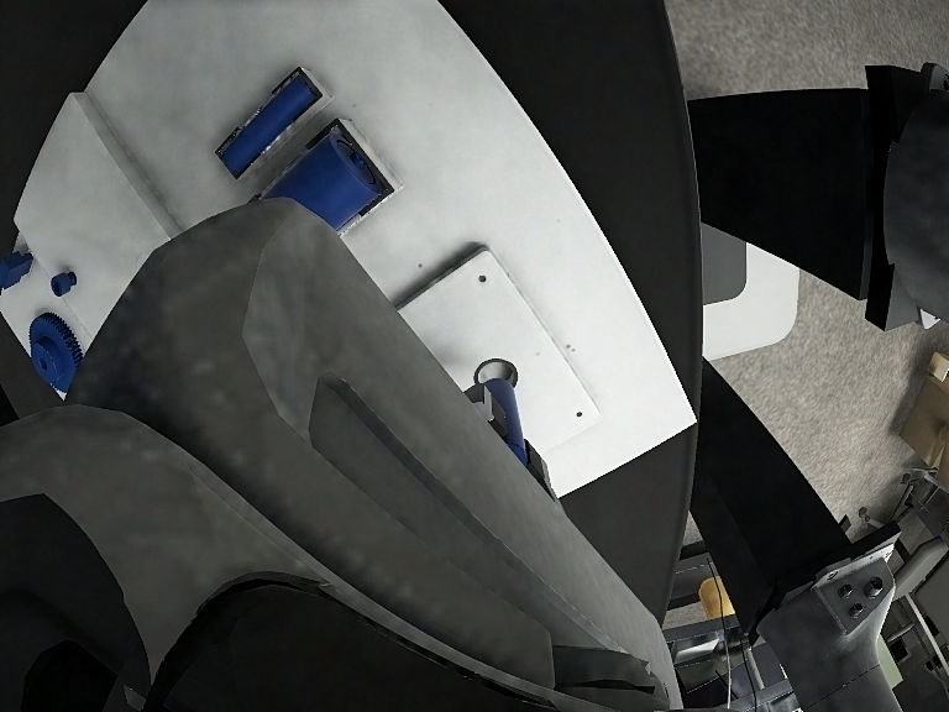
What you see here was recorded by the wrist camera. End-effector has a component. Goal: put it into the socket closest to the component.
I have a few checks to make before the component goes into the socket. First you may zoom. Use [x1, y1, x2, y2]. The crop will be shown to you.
[440, 310, 570, 440]
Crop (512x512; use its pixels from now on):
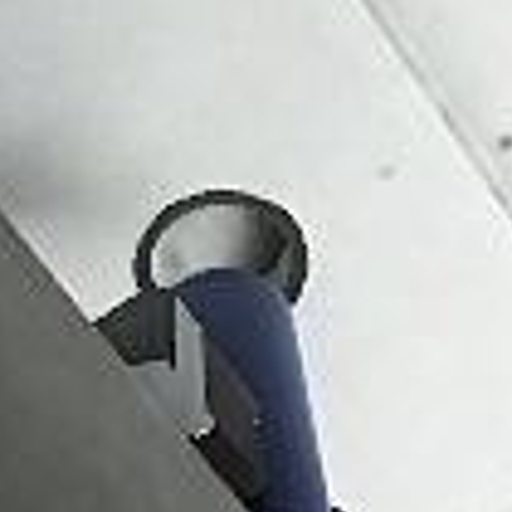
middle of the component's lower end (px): (222, 330)
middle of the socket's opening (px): (221, 266)
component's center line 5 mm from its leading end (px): (225, 351)
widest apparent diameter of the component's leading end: 144 px
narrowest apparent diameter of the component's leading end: 126 px
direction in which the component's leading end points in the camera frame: [-0.01, -0.39, 0.92]
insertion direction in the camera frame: [0.00, -0.46, 0.89]
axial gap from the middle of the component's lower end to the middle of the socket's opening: 21.9 mm
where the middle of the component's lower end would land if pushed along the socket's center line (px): (214, 234)
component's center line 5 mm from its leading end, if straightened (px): (224, 354)
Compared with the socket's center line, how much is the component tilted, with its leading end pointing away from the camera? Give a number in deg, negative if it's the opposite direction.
5
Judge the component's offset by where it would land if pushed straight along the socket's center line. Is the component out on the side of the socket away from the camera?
No
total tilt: 5 degrees
